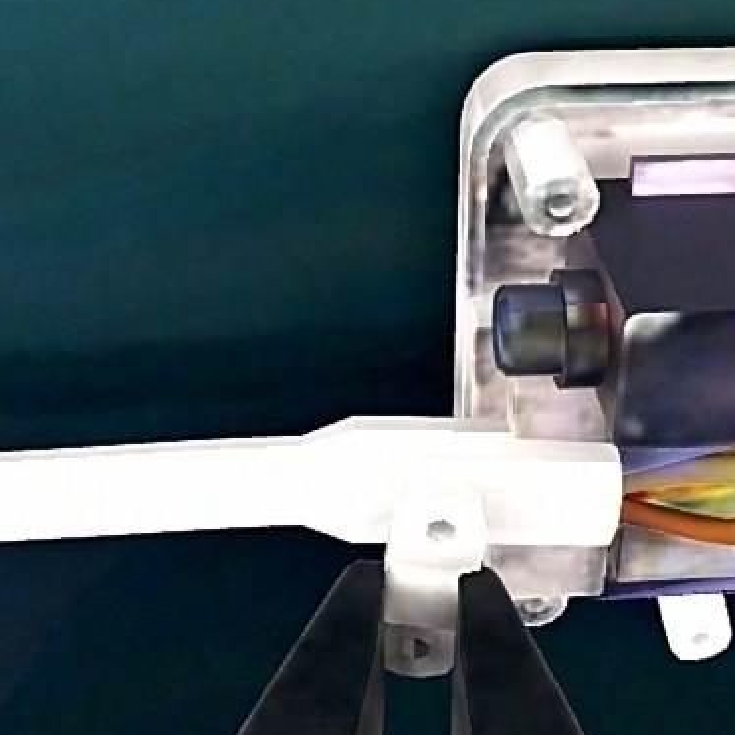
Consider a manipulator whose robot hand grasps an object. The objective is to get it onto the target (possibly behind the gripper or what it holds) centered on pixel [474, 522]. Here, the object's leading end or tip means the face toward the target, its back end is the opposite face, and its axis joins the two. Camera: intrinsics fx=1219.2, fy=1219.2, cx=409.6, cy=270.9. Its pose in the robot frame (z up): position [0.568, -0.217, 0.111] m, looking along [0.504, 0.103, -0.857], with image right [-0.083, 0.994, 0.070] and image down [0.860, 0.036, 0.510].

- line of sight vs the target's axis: 43°

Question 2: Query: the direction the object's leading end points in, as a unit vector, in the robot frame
[-0.02, 0.11, -0.99]
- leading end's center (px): [428, 566]
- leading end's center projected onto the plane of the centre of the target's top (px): [422, 509]
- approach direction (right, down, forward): [-0.07, -0.51, 0.86]

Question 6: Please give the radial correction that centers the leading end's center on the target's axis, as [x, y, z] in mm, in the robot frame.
[1.5, 5.0, 0.0]
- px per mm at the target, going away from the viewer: 8.1

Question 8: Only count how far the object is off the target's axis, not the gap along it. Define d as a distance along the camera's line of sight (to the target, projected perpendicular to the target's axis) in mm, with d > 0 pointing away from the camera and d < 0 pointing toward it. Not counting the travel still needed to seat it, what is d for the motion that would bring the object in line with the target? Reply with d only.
3

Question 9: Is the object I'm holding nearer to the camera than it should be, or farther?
It's nearer than it should be.

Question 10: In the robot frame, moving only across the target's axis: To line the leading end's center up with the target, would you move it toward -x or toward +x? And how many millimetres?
+x, 2 mm

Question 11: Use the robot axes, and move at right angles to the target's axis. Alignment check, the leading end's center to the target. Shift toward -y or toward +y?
+y

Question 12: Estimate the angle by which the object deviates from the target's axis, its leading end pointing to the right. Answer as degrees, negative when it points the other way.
6

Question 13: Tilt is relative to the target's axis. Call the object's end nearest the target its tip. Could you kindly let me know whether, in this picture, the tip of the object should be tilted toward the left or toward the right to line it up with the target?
The tip should be tilted toward the left.

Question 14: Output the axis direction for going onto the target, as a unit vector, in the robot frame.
[0.00, 0.00, -1.00]
